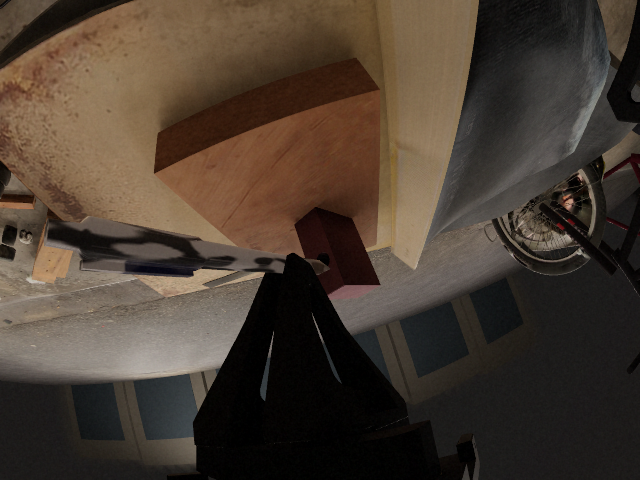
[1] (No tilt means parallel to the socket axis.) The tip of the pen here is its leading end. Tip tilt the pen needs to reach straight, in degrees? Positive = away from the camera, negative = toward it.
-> -15°
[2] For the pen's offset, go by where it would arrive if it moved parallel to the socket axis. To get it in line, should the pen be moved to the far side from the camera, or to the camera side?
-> To the far side from the camera, 7.8 mm.
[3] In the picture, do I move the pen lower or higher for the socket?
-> Move it higher in the picture.
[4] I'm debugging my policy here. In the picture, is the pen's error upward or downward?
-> Downward
